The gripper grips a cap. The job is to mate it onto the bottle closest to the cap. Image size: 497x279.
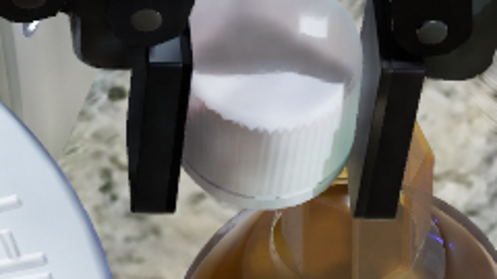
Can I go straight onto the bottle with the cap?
Not yet. Swing the cap's top 4° to the left and 5° away from the viewer, pivoting on its bottom. Move the cap 15.8 mm to the right and 2.6 mm away from the viewer. Then push it straight on.
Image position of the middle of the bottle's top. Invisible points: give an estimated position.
(357, 153)
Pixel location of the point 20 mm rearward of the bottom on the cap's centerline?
(267, 63)
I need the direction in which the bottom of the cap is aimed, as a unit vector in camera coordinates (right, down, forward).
[-0.06, 0.49, 0.87]
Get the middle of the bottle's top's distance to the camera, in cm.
53.1 cm
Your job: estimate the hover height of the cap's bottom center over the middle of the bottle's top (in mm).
10.0 mm
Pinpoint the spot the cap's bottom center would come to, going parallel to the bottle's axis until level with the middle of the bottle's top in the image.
(263, 167)
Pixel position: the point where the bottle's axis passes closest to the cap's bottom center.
(357, 116)
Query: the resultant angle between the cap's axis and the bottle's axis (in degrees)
6°
